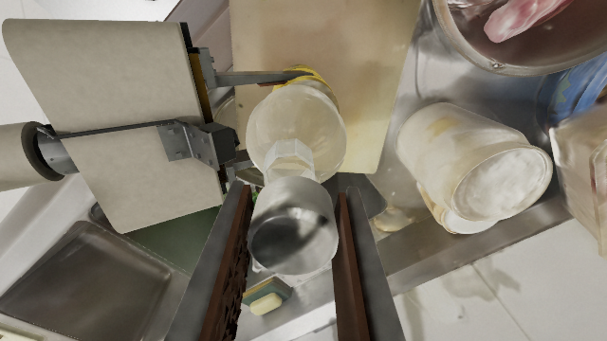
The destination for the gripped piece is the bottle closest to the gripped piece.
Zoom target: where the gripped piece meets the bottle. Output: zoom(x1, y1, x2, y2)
zoom(210, 150, 370, 310)
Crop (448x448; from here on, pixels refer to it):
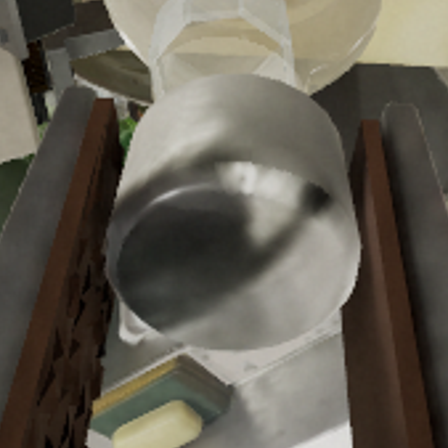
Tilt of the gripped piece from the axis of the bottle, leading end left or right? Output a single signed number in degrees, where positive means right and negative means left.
1
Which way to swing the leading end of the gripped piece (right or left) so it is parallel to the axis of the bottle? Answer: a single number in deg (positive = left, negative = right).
1
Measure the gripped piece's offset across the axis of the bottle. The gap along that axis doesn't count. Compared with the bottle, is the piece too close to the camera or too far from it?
Too far
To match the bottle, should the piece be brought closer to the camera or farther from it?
Closer
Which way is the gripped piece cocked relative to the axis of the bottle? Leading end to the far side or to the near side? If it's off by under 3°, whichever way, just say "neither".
neither
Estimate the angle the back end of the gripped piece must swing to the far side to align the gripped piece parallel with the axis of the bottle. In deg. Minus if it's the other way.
1
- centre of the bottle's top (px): [222, 75]
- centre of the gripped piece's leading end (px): [236, 164]
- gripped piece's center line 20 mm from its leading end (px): [232, 278]
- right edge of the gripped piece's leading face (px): [343, 167]
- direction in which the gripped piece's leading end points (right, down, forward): [-0.01, -0.50, 0.87]
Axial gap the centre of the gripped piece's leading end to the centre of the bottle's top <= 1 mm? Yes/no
no
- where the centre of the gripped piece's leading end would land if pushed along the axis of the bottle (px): [237, 93]
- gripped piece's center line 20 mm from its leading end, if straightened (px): [235, 279]
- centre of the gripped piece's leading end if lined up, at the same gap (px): [219, 144]
